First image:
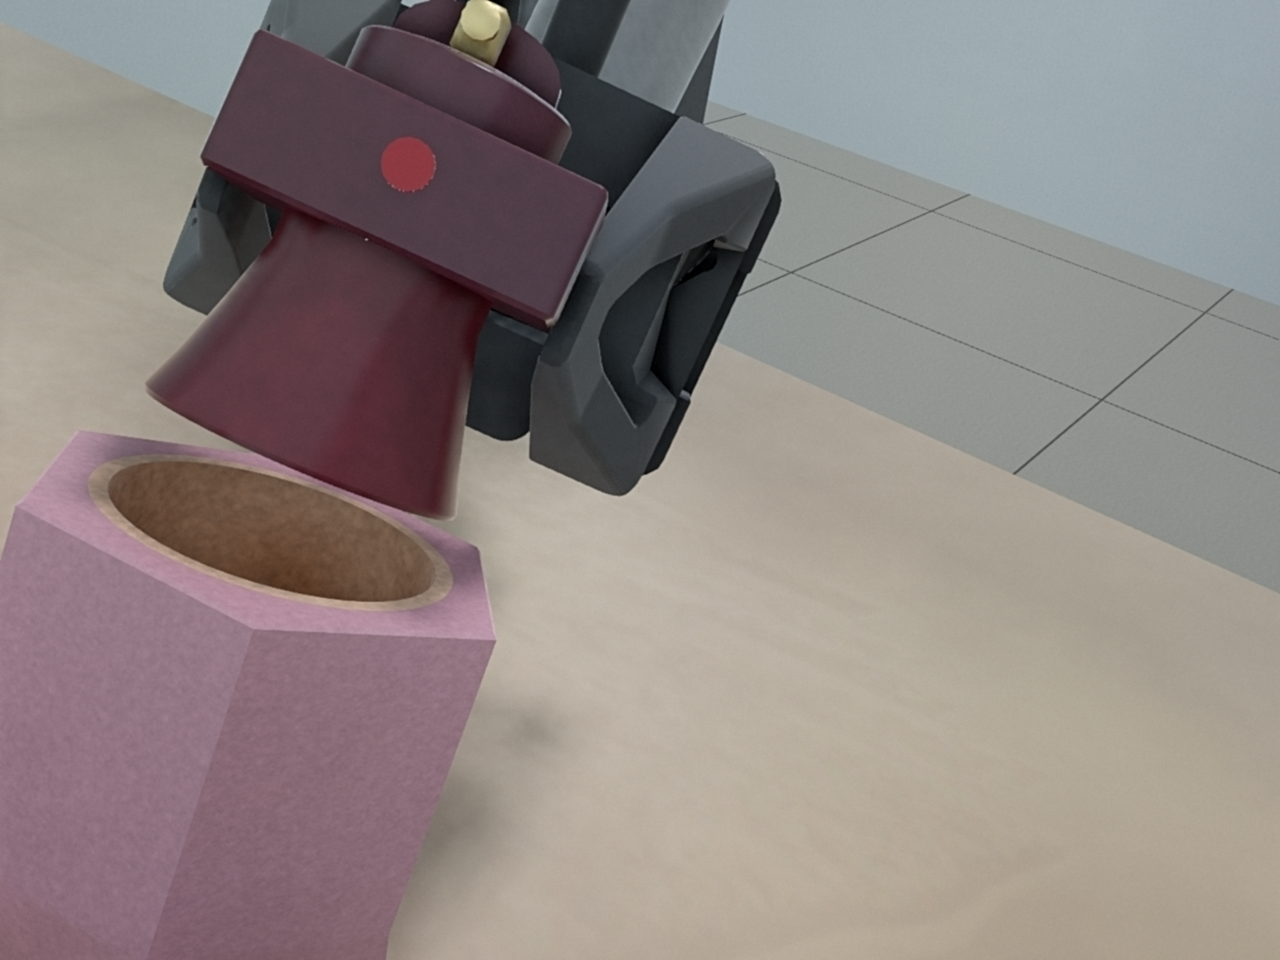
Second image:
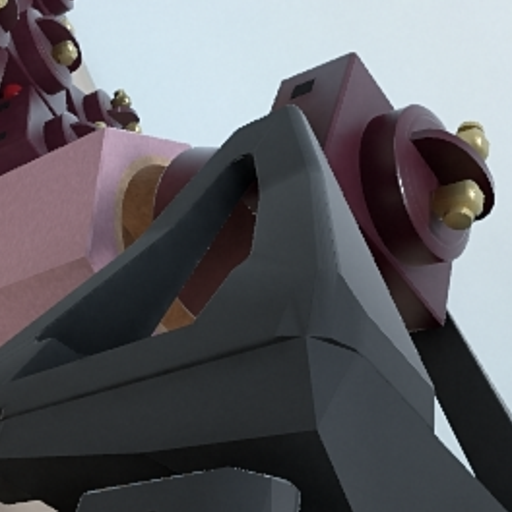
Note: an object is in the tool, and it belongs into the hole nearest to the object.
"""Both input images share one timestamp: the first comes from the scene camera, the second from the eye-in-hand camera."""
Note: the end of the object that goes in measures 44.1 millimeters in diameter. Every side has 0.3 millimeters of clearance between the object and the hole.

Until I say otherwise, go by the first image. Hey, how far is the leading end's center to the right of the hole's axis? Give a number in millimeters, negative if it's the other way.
0.2
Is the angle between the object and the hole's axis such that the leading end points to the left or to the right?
left
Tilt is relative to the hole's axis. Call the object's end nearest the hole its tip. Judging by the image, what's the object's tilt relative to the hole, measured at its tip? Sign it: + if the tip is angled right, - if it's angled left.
-6°
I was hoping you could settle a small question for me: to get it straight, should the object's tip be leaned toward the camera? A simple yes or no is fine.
No
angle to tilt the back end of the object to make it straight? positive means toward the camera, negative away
+10°
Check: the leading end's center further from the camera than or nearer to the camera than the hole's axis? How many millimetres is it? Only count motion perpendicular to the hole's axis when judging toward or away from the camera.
0.1 mm nearer
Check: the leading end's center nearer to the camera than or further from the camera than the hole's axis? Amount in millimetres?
0.1 mm nearer
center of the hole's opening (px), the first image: (277, 527)
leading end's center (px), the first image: (303, 453)
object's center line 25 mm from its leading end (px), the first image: (379, 283)
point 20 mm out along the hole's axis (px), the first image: (321, 390)
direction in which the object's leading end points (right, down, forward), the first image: [-0.41, 0.91, 0.03]
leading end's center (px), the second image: (220, 238)
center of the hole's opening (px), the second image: (182, 252)
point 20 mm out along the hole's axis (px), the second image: (253, 228)
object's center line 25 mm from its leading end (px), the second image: (308, 215)
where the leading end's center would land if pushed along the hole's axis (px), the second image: (182, 251)
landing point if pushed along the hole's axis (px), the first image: (279, 528)
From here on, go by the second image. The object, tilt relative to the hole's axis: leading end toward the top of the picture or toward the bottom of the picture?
up
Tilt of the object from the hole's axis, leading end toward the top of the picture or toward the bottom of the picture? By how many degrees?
3 degrees up
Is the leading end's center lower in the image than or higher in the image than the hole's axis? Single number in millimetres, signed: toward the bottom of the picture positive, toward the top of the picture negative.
-0.2
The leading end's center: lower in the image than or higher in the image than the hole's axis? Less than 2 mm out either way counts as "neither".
neither
